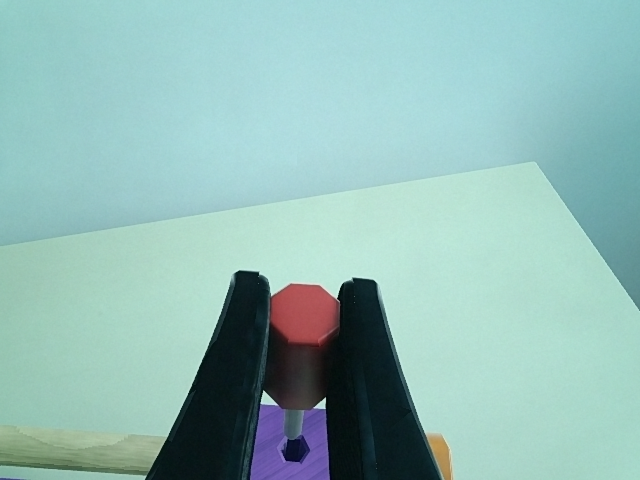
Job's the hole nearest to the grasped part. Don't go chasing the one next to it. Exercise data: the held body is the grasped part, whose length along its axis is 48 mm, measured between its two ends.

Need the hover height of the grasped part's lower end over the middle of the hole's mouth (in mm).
13
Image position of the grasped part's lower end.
(291, 435)
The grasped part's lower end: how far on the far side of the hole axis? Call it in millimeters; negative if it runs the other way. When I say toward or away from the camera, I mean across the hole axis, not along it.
-2
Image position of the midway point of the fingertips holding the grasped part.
(302, 307)
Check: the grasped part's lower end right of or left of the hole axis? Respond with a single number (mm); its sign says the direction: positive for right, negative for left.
-1
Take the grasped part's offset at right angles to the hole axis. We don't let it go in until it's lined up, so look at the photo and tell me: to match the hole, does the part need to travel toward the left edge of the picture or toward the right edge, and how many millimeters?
Toward the right edge, 1 mm
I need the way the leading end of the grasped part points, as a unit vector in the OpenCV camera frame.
[-0.08, 0.67, 0.73]
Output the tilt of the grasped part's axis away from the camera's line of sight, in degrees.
25
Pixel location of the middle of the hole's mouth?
(293, 448)
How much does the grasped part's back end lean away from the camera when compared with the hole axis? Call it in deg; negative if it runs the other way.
4
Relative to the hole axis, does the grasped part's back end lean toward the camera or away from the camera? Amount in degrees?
4 deg away
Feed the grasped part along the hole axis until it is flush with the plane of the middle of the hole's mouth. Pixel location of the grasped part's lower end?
(288, 455)
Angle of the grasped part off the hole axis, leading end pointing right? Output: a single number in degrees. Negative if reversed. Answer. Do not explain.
1
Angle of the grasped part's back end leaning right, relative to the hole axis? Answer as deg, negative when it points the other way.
-1
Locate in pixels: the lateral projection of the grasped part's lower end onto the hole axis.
(296, 428)
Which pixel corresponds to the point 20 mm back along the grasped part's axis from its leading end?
(296, 392)
